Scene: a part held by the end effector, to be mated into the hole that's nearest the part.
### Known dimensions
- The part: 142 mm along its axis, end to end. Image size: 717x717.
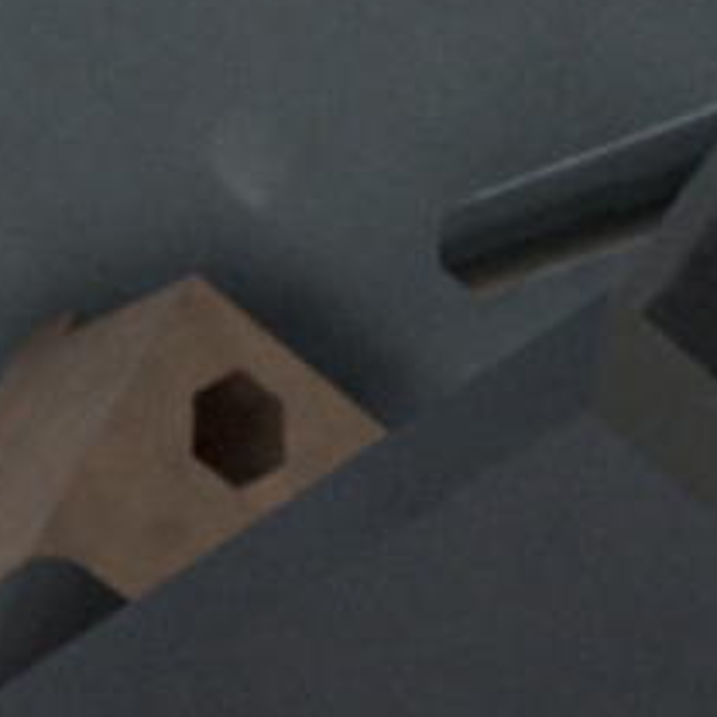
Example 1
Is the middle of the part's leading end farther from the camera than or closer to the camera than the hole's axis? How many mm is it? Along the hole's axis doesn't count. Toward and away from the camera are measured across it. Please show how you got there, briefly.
Leading end at (473, 247), hole at (239, 429)
Gap along the axis ≈ 33.7 mm
Pushed straight in, it lands at (239, 350)
Its miss has a component of 29.5 px farther from the camera
Scale that way ≈ 9.19 px/mm
Offset = 29.5 / 9.19 = 3.2 mm
Answer: 3.2 mm farther

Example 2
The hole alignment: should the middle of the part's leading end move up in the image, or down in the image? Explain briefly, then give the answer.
Leading end at (473, 247), hole at (239, 429)
Gap along the axis ≈ 33.7 mm
Pushed straight in, it lands at (239, 350)
Its miss has a component of 72.8 px up in the image
Scale that way ≈ 10.92 px/mm
Offset = 72.8 / 10.92 = 6.7 mm
Answer: down

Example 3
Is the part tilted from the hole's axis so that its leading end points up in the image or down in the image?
up

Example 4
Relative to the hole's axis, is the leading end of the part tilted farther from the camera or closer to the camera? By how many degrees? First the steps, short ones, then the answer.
Leading end at (473, 247)
20 mm back along its center line: (621, 194)
If it were straight, that would be at (630, 179)
The difference has a component of 13.1 px closer to the camera
At about 8.72 px/mm, that's 13.1 / 8.72 = 1.5 mm
Its back end leans asin(1.5 / 20) = 4° that way, so its leading end points farther from the camera
Answer: 4° farther
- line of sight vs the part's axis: 38°
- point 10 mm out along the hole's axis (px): (306, 401)
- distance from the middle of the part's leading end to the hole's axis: 7.4 mm
